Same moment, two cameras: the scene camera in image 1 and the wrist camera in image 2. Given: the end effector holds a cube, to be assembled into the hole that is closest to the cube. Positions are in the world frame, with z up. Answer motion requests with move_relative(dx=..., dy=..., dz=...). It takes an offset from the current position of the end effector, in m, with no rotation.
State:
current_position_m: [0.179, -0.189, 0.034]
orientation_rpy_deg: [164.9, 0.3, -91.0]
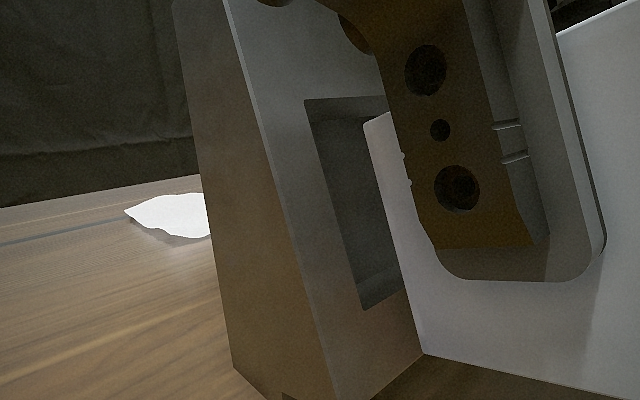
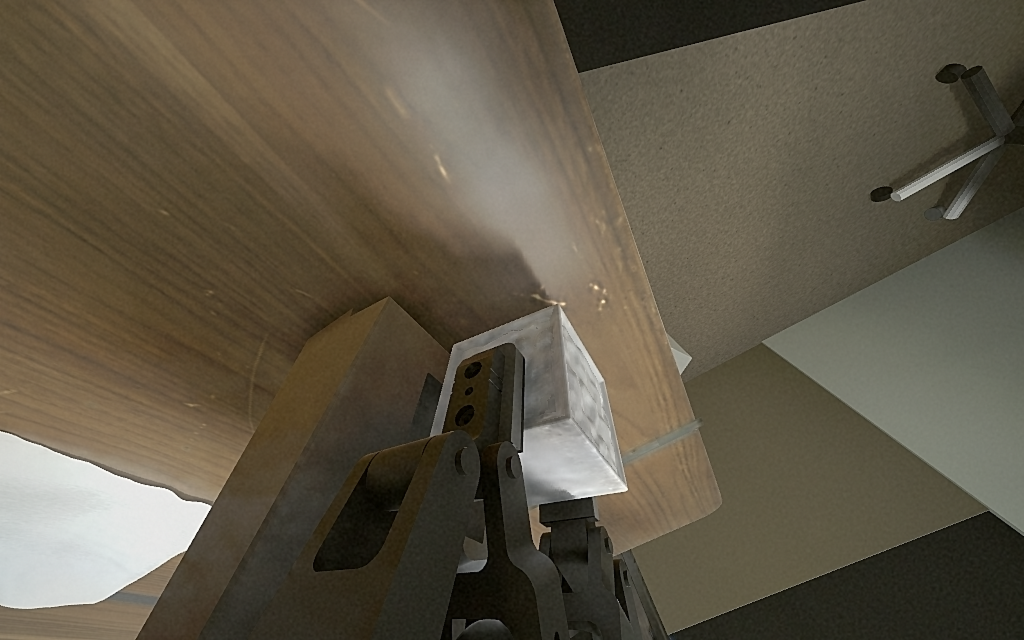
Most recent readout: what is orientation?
[164.9, 0.3, -91.0]
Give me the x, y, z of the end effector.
[0.179, -0.189, 0.034]
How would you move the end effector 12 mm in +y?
move_relative(dx=0.000, dy=0.012, dz=0.000)
